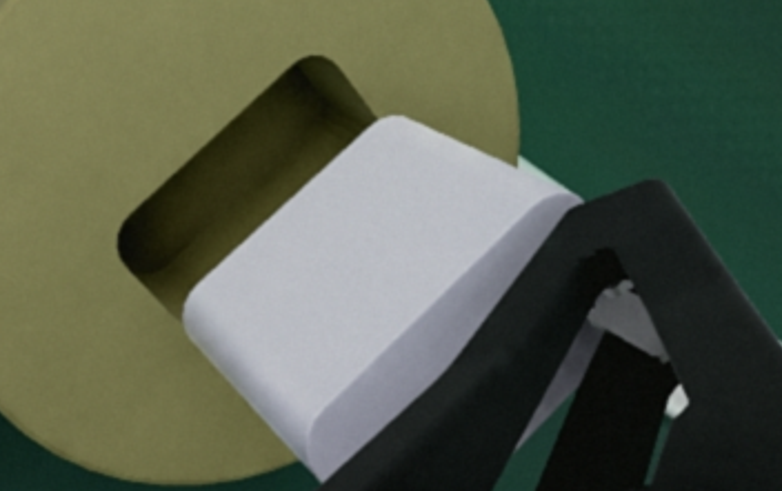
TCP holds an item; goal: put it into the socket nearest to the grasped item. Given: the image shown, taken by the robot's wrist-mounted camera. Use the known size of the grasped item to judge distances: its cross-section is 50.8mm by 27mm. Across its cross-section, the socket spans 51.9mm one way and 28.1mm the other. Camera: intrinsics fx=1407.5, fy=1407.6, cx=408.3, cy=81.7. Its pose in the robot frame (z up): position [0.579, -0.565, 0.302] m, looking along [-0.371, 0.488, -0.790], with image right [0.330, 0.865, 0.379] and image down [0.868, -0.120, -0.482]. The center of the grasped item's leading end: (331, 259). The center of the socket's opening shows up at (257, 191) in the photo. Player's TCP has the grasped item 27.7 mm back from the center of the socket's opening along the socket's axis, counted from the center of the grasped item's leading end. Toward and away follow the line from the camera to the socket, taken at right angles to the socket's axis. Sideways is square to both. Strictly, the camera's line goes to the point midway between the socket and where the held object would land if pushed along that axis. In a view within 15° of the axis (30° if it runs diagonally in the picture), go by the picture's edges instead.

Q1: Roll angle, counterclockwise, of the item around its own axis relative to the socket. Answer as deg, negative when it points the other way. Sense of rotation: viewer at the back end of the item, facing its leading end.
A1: -1
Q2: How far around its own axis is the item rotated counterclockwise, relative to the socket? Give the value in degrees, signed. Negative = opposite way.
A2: -1
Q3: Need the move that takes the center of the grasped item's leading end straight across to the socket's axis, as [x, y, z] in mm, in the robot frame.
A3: [-2.5, -0.9, 2.3]
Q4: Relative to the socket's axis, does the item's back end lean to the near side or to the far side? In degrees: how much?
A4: 5° to the near side
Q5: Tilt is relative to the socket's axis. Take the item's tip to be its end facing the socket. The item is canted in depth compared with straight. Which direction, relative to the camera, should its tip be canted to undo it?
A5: Toward the camera
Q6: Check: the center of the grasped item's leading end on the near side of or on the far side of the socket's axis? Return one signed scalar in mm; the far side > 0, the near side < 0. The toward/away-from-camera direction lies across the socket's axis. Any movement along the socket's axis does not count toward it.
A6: 3
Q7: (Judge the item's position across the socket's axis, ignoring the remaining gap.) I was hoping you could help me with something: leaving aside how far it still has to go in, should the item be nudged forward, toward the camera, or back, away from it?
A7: forward
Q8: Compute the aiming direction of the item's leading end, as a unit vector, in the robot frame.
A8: [-0.63, 0.06, -0.77]
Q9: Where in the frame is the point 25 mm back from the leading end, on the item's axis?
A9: (398, 308)
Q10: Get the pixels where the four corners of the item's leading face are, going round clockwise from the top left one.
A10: (165, 312), (398, 99), (482, 212), (264, 420)
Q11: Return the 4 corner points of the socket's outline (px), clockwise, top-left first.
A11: (101, 240), (319, 39), (397, 146), (196, 341)
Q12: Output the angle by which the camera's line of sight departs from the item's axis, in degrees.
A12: 30
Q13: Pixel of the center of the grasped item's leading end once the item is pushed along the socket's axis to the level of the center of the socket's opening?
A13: (262, 207)
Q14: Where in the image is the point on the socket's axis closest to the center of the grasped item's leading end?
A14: (326, 241)
